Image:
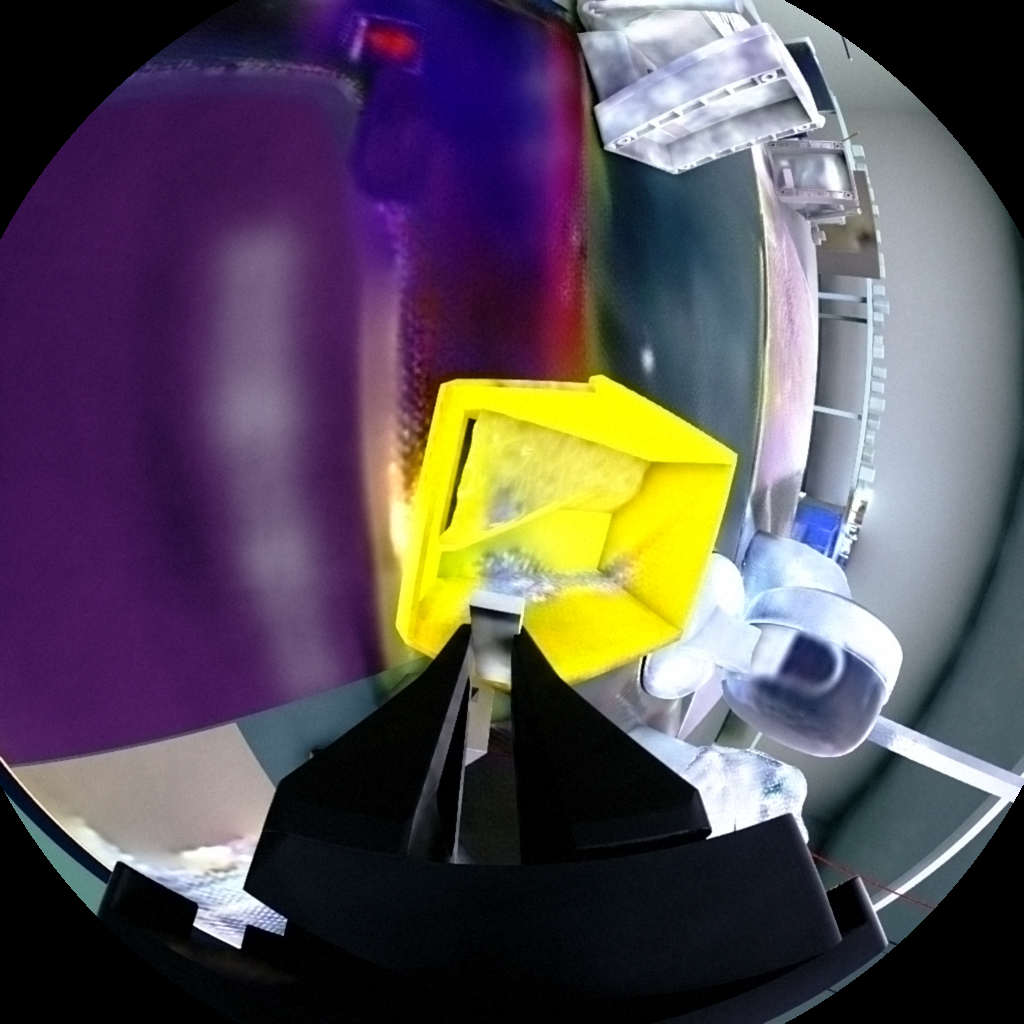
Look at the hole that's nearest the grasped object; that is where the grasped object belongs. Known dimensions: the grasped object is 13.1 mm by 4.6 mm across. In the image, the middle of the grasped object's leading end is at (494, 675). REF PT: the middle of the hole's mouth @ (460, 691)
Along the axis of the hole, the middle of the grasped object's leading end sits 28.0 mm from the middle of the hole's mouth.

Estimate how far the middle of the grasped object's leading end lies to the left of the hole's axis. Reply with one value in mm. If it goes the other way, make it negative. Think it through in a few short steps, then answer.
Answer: Leading end at (494, 675), hole at (460, 691)
Gap along the axis ≈ 28.0 mm
Pushed straight in, it lands at (476, 697)
Its miss has a component of 16.2 px to the right
Scale that way ≈ 2.36 px/mm
Offset = 16.2 / 2.36 = 6.9 mm
Answer: -6.9
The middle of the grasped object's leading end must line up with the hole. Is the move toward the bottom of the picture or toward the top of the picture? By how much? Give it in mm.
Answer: Up, 1.7 mm
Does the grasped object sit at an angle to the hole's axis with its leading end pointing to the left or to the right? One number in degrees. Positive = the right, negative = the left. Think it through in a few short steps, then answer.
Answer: Leading end at (494, 675)
50 mm back along its center line: (497, 611)
If it were straight, that would be at (547, 607)
The difference has a component of 48.7 px to the left
At about 3.76 px/mm, that's 48.7 / 3.76 = 13.0 mm
Its tail end leans asin(13.0 / 50) = 15° that way, so its leading end points to the right
Answer: 15
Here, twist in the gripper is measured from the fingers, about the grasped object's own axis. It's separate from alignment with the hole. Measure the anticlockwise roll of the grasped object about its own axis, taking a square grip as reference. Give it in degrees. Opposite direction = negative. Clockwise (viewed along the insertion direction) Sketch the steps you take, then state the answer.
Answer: Across its leading end, its midline runs from (477, 671) to (512, 678)
Square in the fingers, that would run from (476, 674) to (513, 675)
So it's rolled about 10° clockwise
Answer: -10
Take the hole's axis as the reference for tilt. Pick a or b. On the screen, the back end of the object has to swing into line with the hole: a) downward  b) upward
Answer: b
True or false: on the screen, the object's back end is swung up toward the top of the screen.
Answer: False
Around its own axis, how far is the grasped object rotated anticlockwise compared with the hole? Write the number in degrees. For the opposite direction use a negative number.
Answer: -5
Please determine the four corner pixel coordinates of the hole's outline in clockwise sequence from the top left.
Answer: (444, 680), (479, 688), (477, 703), (441, 695)
